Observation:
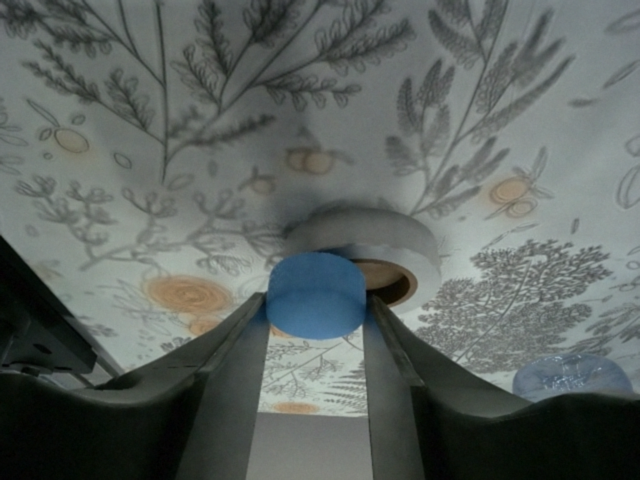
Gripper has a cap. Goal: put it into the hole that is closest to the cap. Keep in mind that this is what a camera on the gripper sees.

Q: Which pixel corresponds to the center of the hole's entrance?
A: (360, 288)
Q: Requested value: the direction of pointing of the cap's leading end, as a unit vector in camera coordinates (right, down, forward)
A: [0.04, -0.76, 0.65]
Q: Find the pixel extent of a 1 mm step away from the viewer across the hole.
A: 1.3
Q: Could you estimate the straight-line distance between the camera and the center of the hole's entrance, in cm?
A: 16.2 cm
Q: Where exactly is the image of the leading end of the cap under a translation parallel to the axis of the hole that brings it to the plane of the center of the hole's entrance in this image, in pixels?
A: (317, 271)
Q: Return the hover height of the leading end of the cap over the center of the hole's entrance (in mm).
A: 4
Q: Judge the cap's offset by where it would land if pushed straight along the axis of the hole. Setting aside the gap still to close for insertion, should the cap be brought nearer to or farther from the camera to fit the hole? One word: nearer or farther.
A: farther
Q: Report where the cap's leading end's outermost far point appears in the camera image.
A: (318, 307)
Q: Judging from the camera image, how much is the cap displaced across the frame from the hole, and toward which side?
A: 15 mm toward the left
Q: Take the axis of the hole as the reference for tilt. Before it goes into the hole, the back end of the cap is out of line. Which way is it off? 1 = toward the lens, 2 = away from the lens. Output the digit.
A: 1
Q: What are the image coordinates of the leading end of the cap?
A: (317, 281)
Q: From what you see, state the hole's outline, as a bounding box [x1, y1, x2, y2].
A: [311, 262, 410, 308]
